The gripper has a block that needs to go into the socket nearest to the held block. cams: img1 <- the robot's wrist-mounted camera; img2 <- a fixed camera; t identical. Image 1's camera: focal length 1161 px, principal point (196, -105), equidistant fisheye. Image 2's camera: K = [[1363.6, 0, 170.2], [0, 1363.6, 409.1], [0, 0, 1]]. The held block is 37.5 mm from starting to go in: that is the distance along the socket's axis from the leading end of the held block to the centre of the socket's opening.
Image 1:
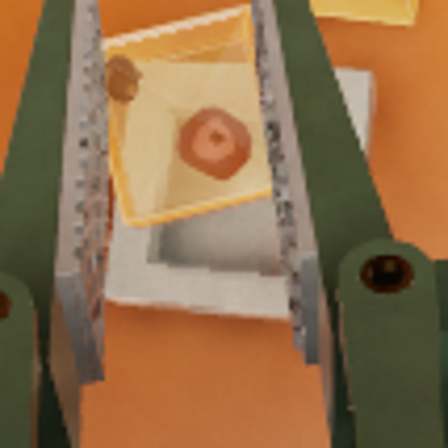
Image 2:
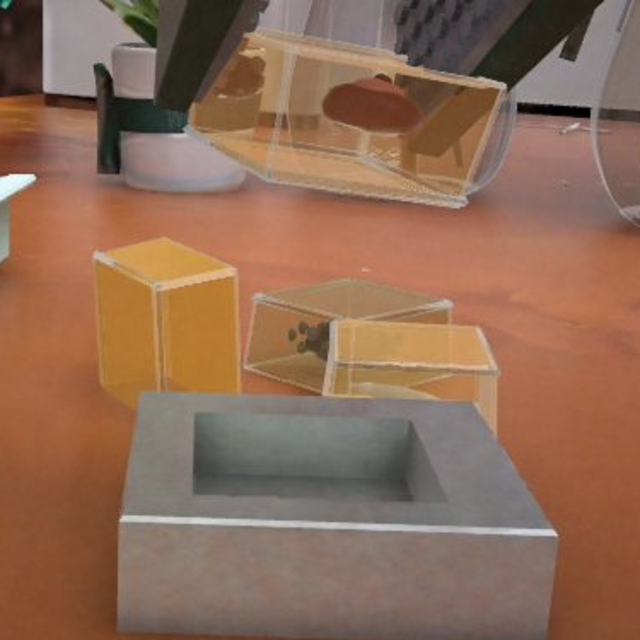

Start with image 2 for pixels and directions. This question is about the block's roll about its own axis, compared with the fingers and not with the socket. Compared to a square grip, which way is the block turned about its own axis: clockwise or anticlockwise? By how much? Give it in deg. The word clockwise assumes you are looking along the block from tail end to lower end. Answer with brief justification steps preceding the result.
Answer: Across its lower end, its midline runs from (218, 157) to (411, 185)
Square in the fingers, that would run from (213, 154) to (418, 188)
So it's rolled about 9° anticlockwise
Answer: Anticlockwise, 9 deg
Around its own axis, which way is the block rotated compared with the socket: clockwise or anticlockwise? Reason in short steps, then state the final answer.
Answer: Across its lower end, its midline runs from (218, 157) to (411, 185)
Matched to the socket, that would run from (211, 150) to (423, 192)
So it's rolled about 20° anticlockwise
Answer: Anticlockwise
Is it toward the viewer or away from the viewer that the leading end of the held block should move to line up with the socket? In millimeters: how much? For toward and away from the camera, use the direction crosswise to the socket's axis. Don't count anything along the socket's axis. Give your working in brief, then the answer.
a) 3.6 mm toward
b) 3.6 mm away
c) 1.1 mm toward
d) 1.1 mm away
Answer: Image 2: lower end at (317, 171), socket at (310, 453)
Image 1: lower end at (191, 131), socket at (230, 190)
Let g be the gap along the axis, d the offset away from image 2's camera, and s the offset to the right in image 2
s ≈ -1.3 mm
In image 2 it looks 36.6 mm out along the axis: 0.95 g + 0.33 d = 36.6
In image 1 it looks 2.1 mm across the axis (right is positive): 0.8 d + 0.6 s = 2.1
Solving: g = 37.3 mm, d = 3.6 mm
Answer: a
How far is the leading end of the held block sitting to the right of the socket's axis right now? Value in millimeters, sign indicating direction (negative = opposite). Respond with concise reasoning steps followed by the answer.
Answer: Lower end at (317, 171), socket at (310, 453)
Gap along the axis ≈ 37.5 mm
Pushed straight in, it lands at (301, 444)
Its miss has a component of 9.2 px to the left
Scale that way ≈ 7.34 px/mm
Offset = 9.2 / 7.34 = 1.3 mm
Answer: -1.3
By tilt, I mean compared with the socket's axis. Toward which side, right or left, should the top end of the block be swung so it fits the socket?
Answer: left
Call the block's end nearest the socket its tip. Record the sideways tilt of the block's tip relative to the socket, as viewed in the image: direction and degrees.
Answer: Left, 9°
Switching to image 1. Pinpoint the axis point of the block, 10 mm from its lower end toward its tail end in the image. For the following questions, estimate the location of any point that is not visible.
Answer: (189, 119)
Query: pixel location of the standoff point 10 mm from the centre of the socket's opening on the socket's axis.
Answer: (222, 181)
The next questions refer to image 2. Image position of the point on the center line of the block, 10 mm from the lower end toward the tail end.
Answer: (335, 94)
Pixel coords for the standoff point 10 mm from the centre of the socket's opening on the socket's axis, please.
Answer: (314, 382)
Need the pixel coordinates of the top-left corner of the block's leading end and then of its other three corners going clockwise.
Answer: (179, 135), (361, 162), (469, 211), (263, 183)
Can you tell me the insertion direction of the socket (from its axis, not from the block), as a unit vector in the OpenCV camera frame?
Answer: [-0.03, 0.95, 0.30]
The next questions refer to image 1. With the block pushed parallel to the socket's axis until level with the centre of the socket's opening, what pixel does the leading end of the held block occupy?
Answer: (228, 172)
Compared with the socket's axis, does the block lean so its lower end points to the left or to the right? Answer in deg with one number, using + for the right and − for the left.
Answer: -9
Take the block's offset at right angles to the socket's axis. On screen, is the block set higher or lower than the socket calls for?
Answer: higher
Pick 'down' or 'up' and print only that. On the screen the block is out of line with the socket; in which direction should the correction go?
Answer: down
